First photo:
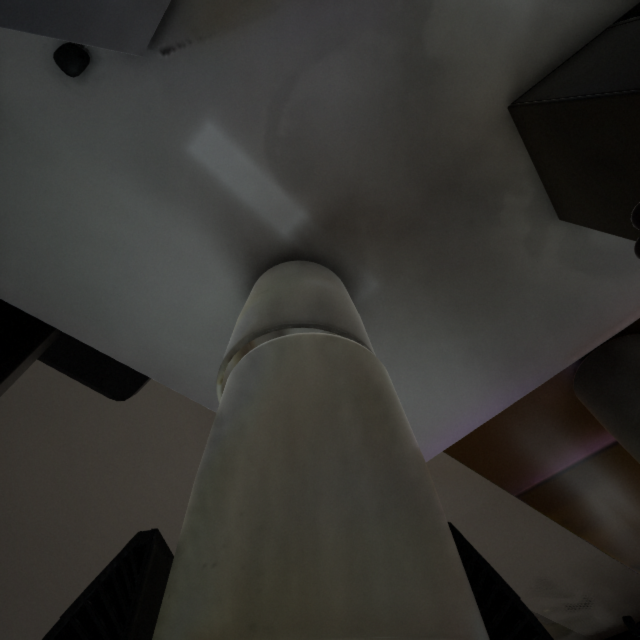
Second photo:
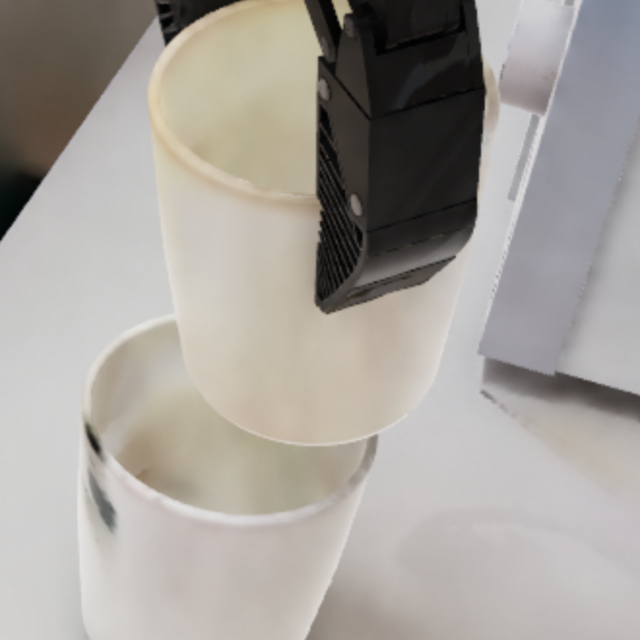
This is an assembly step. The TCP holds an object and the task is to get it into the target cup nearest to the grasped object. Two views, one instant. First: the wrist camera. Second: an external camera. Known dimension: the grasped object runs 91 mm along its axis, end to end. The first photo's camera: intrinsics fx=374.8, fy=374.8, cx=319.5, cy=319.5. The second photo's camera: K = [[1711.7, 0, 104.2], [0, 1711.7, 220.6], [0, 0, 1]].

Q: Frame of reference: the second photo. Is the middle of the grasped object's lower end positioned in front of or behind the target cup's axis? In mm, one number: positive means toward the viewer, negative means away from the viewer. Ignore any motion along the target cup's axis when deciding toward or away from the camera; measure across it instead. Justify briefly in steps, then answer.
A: The second photo: leading end at (309, 357), target cup at (230, 408)
The first photo: leading end at (308, 387), target cup at (300, 393)
Let g be the gap along the axis, d the offset away from the second photo's camera, and s the offset to the right in the second photo
s ≈ 18.2 mm
In the second photo it looks 17.3 mm out along the axis: 0.72 g + 0.69 d - 0.02 s = 17.3
In the first photo it looks -2.5 mm out along the axis: 0.68 g - 0.39 d - 0.62 s = -2.5
Solving: g = 17.3 mm, d = 7.6 mm
Answer: -7.6
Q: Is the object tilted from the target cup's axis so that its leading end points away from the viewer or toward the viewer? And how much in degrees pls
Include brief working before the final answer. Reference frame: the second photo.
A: If it were straight, the object would be seen about 48° from end-on
It's seen about 44° from end-on
Its back end leans 48 - 44 = 4° toward the viewer, so its leading end points away from the viewer
Answer: 4 degrees away
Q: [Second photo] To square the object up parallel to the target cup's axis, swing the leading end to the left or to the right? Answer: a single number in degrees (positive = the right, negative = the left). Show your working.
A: Leading end at (309, 357)
50 mm back along its center line: (316, 217)
If it were straight, that would be at (341, 210)
The difference has a component of 23.3 px to the left
At about 4.04 px/mm, that's 23.3 / 4.04 = 5.8 mm
Its back end leans asin(5.8 / 50) = 7° that way, so its leading end points to the right
Answer: -7
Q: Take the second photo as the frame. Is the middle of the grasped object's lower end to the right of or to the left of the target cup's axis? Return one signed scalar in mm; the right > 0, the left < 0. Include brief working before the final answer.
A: Leading end at (309, 357), target cup at (230, 408)
Gap along the axis ≈ 17.3 mm
Pushed straight in, it lands at (299, 403)
Its miss has a component of 67.0 px to the right
Scale that way ≈ 3.68 px/mm
Offset = 67.0 / 3.68 = 18.2 mm
Answer: 18.2
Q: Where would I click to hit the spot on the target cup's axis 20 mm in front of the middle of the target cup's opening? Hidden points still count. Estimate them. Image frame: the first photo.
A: (301, 424)
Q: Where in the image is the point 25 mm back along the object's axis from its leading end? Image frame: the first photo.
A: (310, 439)
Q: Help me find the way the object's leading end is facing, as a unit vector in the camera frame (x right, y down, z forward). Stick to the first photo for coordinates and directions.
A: [-0.06, -0.64, 0.77]
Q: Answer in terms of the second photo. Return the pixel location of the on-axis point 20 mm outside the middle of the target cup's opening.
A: (240, 354)
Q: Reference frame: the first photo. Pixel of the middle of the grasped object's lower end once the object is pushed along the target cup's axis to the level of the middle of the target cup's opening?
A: (307, 362)
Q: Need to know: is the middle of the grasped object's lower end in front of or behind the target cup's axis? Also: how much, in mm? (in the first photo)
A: 19.3 mm in front
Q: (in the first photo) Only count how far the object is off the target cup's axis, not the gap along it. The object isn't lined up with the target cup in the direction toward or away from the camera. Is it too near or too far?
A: Too near
